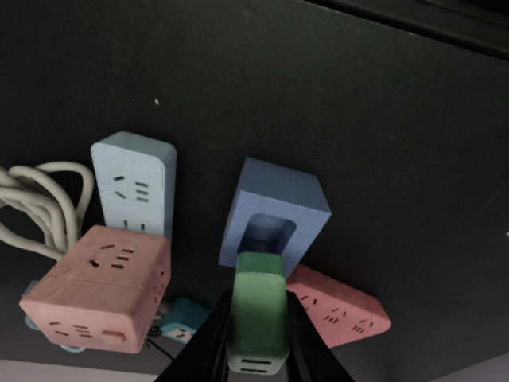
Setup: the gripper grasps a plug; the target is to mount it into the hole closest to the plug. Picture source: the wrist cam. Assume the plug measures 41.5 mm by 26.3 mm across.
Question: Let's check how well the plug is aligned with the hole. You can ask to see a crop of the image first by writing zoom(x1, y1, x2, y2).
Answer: zoom(130, 122, 390, 382)
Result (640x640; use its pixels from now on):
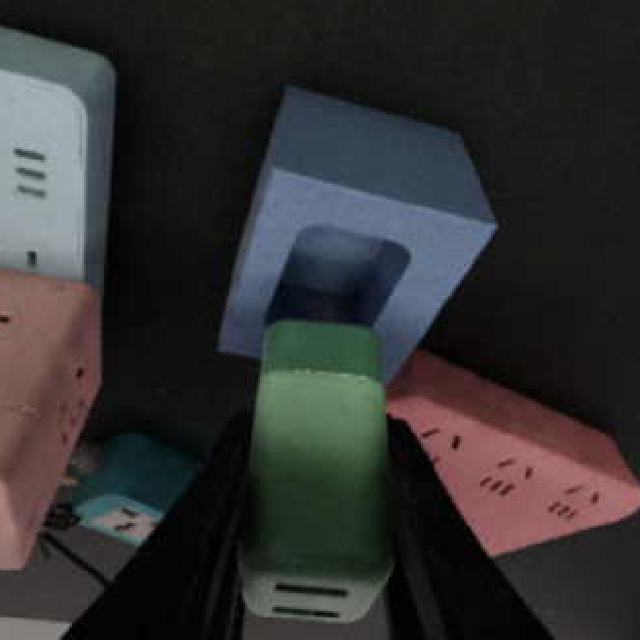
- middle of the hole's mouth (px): x=333, y=292
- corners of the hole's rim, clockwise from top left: x=302, y=218, x=419, y=247, x=357, y=351, x=259, y=331
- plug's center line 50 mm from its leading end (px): x=312, y=529
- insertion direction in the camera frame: [0.03, -0.58, 0.82]
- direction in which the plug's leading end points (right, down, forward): [0.06, -0.64, 0.77]
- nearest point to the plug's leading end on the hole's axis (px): x=333, y=300
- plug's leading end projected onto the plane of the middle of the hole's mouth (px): x=321, y=304
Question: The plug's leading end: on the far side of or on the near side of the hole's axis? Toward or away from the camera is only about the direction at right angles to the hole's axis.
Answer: far side
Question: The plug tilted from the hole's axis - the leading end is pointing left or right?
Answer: right
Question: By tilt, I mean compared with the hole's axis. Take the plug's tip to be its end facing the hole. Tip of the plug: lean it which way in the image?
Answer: Left
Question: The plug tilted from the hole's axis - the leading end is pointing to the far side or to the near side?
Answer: near side
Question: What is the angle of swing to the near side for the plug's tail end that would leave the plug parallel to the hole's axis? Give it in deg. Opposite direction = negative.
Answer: 4
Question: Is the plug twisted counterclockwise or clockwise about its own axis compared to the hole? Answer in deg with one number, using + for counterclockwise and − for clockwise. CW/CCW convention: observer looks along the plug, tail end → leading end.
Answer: 13
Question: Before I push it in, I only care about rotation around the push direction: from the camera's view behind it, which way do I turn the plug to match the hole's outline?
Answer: Clockwise
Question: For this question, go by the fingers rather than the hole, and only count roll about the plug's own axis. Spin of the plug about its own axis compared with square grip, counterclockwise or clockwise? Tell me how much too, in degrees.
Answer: clockwise, 1°
